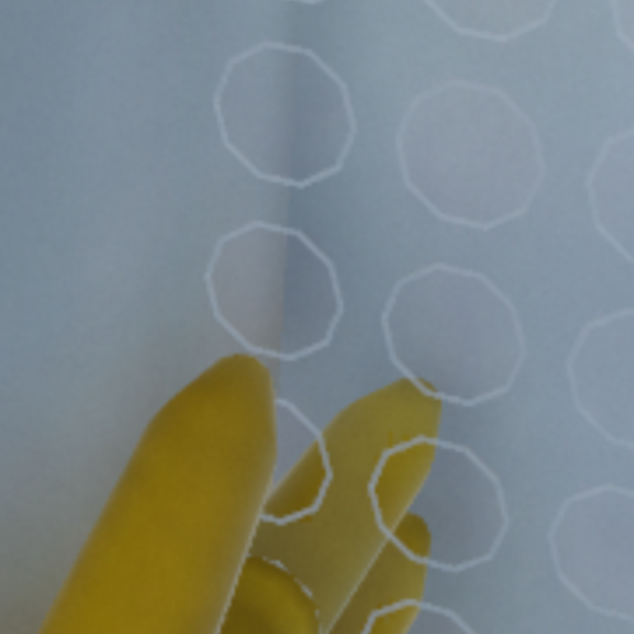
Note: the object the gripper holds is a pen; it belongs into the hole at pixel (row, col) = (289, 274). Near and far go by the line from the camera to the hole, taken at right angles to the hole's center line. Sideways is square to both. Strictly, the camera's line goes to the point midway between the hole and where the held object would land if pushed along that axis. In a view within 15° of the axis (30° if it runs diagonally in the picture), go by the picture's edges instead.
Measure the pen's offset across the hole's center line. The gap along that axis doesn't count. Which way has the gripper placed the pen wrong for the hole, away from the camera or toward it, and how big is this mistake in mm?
Away from the camera, 5.7 mm.
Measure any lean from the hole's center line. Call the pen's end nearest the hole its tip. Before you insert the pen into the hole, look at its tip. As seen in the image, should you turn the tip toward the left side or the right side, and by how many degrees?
The right side, 10 degrees
